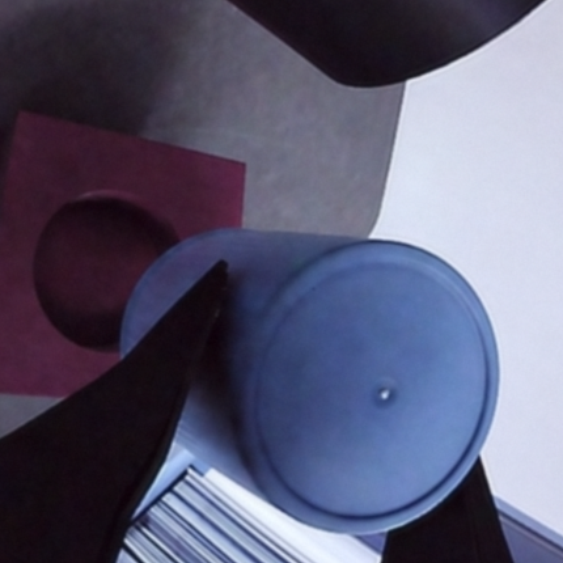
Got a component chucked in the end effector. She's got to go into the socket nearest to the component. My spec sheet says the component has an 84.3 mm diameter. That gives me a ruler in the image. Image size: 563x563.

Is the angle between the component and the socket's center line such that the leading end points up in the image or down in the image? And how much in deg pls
Up, 1°
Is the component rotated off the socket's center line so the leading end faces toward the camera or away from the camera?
Away
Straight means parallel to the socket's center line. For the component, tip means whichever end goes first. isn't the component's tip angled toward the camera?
no
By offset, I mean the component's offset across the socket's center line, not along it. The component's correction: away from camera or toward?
Toward the camera.
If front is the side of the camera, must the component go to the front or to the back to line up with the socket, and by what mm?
To the front, 10.4 mm.
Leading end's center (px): (237,344)
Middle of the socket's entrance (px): (113,271)
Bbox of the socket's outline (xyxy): [33, 190, 186, 353]
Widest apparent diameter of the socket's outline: 163 px
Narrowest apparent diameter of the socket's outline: 152 px
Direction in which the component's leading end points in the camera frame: [-0.27, 0.14, 0.95]
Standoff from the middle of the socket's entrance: 10.75 cm
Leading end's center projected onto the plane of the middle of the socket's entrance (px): (131,329)
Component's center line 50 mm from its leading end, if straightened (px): (327,354)
